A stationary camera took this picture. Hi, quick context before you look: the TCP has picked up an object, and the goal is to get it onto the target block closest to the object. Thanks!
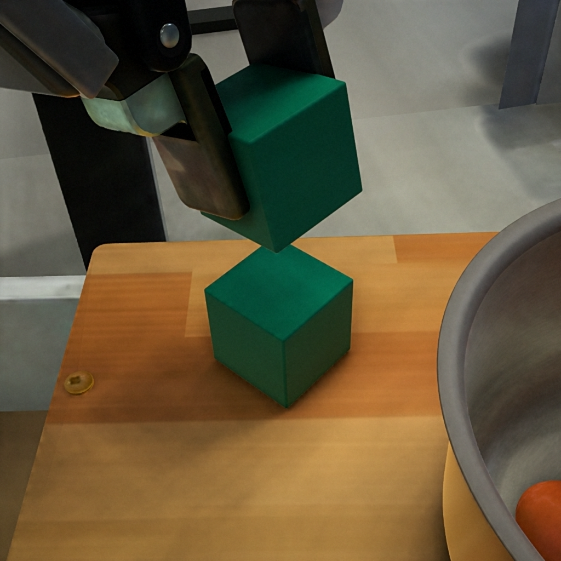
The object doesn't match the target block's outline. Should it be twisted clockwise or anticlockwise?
anticlockwise
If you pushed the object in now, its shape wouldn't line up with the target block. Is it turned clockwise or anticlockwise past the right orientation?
It's turned clockwise past it.
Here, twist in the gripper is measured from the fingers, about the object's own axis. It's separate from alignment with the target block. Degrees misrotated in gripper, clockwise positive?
+5.3°
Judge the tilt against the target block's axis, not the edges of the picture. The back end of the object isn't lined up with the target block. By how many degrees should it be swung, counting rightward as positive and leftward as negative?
+9.3°
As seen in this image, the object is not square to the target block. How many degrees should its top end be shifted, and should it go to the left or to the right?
9.3 degrees, to the right
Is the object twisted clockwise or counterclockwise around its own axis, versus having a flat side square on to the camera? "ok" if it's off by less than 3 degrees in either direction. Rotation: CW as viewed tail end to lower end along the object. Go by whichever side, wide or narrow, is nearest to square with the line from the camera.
Counterclockwise
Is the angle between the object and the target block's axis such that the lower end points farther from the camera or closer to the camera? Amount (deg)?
Closer, 4.6 degrees
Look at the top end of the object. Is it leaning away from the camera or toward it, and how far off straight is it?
Away from the camera, 4.6 degrees
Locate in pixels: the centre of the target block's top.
(278, 283)
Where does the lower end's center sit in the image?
(280, 203)
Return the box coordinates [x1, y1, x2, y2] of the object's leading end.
[200, 159, 364, 255]
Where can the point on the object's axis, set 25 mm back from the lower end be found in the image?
(258, 113)
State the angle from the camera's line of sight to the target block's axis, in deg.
45.7 degrees
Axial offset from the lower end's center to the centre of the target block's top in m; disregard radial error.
0.027 m
